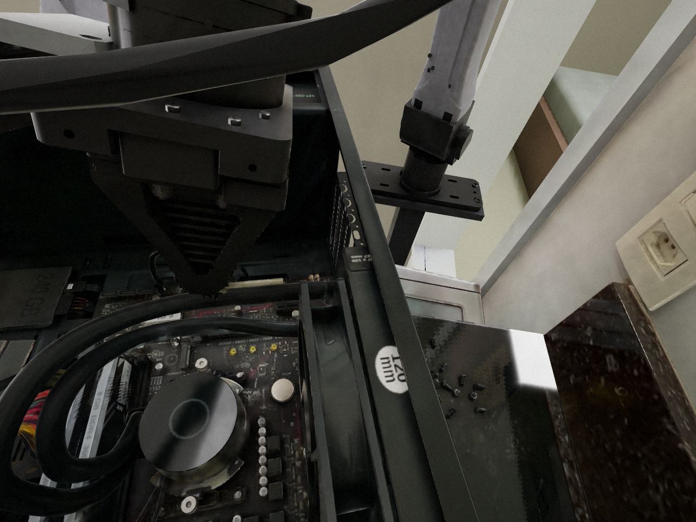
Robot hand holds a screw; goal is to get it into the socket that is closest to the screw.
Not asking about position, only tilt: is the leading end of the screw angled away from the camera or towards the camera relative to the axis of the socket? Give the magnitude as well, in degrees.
Unclear from this view: probably between 16° towards and 22° away. A closer look or another angle would help.
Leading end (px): (283, 280)
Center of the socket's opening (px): (300, 294)
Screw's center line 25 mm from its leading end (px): (236, 284)
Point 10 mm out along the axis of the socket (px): (282, 296)
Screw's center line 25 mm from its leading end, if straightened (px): (236, 284)
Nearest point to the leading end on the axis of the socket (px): (284, 296)
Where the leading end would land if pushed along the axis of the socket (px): (299, 279)
